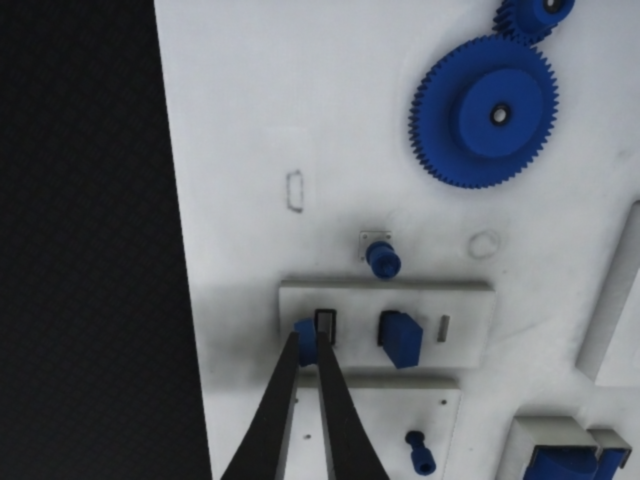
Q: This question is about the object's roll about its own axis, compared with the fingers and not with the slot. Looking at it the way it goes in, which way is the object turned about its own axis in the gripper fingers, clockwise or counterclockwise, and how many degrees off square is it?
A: 15° counterclockwise
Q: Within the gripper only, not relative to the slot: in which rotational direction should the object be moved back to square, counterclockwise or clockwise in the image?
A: Clockwise
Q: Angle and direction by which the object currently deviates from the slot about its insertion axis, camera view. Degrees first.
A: 15° counterclockwise
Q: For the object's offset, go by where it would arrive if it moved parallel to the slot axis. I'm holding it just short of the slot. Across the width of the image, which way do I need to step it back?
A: To the right.
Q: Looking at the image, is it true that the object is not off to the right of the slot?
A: Yes
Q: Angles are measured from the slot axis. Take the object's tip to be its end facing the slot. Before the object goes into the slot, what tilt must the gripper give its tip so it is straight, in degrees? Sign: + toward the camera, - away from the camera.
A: +20°
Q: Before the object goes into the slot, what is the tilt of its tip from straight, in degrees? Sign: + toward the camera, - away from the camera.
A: -20°
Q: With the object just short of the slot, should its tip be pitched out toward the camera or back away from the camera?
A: Out toward the camera
